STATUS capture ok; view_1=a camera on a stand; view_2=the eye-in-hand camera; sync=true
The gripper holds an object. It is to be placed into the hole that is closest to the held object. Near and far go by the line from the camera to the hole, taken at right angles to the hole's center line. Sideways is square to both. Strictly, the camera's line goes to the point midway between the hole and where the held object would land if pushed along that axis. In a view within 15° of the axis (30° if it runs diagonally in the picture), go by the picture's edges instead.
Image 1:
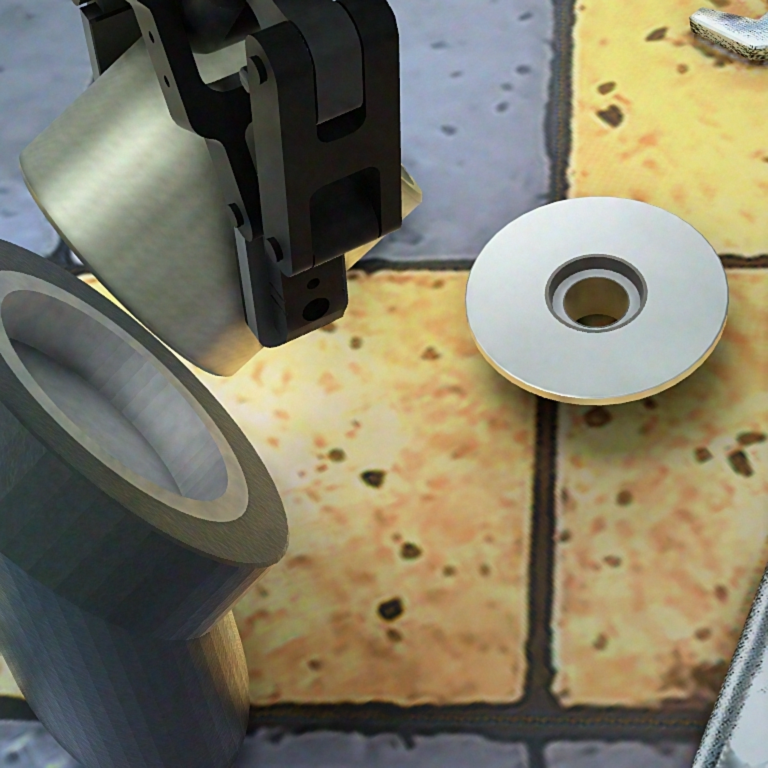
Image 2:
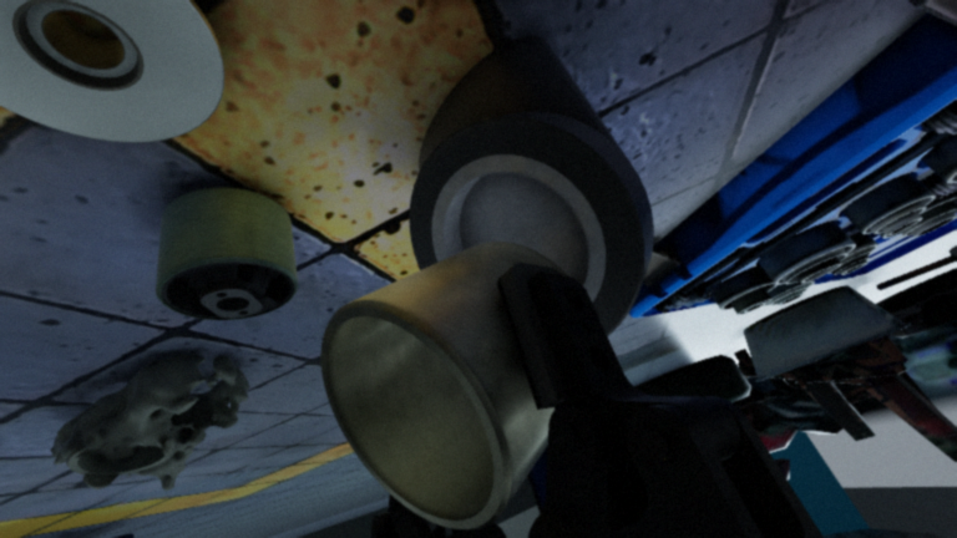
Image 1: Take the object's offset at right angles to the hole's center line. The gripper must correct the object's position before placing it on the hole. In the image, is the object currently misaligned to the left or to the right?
To the left
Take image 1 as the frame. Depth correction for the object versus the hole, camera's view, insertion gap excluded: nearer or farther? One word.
farther
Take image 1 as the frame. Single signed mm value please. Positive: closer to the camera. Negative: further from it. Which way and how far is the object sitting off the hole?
14.0
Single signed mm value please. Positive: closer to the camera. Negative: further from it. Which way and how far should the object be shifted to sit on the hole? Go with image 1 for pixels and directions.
-14.0
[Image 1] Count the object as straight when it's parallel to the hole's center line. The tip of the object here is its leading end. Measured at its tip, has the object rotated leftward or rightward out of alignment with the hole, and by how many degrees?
Leftward, 4.2°
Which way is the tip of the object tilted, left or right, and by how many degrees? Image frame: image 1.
Left, 4.2 degrees
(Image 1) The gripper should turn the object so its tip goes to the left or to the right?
So the tip goes to the right.
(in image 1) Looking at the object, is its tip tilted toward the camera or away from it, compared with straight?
toward
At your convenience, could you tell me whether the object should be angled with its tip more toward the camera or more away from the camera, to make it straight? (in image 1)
Away
